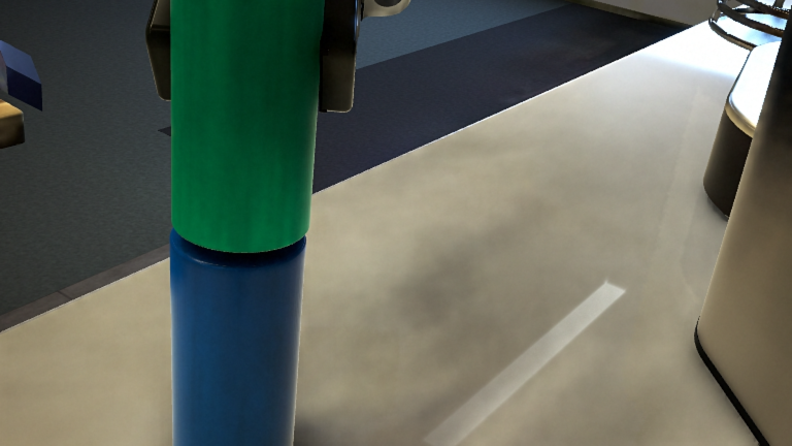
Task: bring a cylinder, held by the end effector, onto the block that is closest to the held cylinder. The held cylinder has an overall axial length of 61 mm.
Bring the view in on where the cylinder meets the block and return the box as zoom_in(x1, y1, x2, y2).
zoom_in(0, 0, 410, 410)
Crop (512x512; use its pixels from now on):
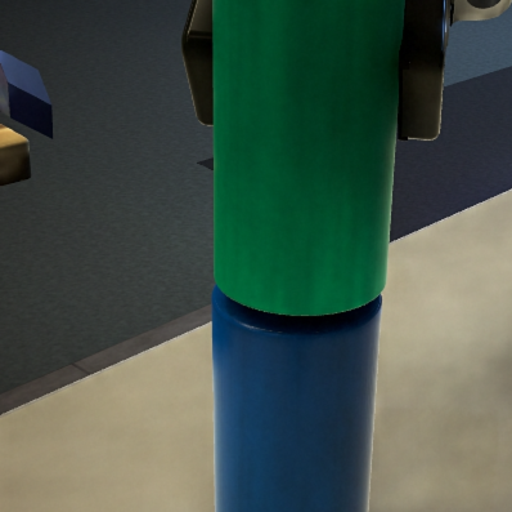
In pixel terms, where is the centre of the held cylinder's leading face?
[301, 278]
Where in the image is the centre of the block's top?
[298, 291]
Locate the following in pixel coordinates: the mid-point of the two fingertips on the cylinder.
[308, 96]
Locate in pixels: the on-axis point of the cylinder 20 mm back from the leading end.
[304, 170]
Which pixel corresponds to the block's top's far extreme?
[299, 253]
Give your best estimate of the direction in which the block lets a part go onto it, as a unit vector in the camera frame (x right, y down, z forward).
[-0.10, 0.88, 0.46]
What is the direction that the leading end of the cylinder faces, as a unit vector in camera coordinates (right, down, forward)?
[-0.10, 0.90, 0.42]
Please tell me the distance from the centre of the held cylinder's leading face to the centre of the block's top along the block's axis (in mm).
2.8
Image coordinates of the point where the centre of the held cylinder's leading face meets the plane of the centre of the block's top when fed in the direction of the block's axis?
[300, 293]
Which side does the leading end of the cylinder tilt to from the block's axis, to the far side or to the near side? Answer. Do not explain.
near side
